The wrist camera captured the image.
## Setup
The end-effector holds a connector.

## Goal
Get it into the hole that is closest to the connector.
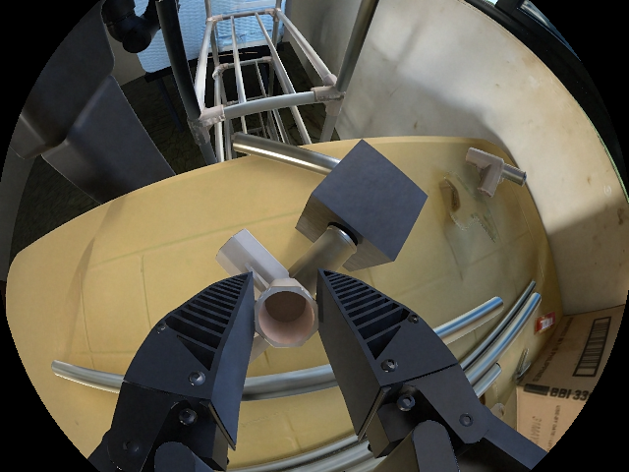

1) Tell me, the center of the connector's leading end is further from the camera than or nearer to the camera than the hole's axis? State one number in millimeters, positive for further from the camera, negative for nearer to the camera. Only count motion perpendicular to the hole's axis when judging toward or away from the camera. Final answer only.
-8.2
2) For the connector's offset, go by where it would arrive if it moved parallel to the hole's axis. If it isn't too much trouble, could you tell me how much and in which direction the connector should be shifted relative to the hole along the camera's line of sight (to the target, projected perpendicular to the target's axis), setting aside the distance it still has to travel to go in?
8.2 mm away from the camera
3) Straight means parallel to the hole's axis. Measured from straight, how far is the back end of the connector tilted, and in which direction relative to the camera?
8°, away from the camera
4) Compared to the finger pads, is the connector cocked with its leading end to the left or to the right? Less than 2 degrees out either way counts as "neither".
right
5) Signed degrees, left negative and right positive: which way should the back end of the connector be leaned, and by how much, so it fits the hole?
+7°
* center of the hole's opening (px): (342, 234)
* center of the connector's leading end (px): (345, 235)
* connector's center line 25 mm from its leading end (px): (317, 265)
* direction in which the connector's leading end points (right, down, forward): [0.69, -0.70, 0.18]
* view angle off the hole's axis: 67 degrees
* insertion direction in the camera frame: [0.59, -0.74, 0.32]
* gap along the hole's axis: 2.7 mm
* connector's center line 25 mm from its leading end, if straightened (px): (322, 267)
